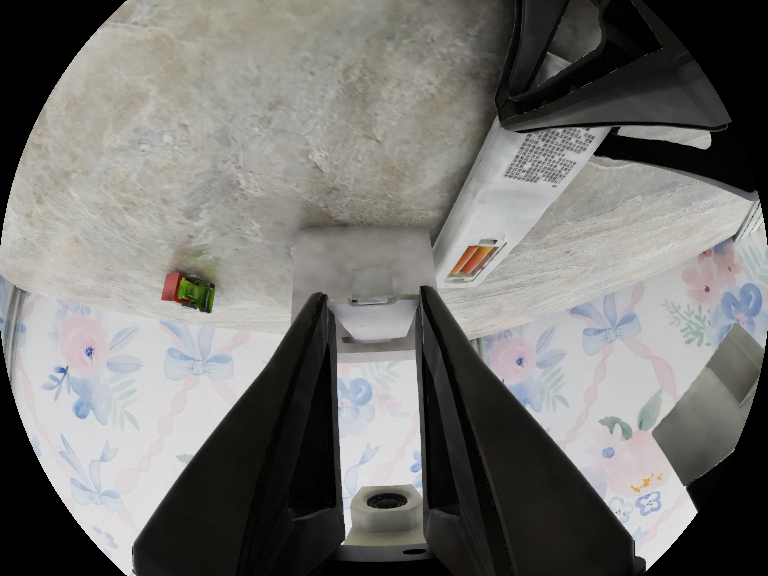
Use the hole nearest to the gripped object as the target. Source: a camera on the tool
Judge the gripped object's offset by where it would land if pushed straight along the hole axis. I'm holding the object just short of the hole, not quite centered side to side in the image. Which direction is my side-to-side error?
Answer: Rightward.

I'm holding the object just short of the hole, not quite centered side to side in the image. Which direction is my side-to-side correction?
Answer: Leftward.

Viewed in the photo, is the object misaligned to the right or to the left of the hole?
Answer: Right

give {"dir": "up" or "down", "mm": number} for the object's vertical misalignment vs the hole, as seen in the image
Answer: {"dir": "down", "mm": 0.9}

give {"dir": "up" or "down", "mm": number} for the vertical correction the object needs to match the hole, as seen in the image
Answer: {"dir": "up", "mm": 0.9}

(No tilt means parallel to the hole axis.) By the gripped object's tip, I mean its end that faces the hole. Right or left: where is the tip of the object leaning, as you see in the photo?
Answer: right
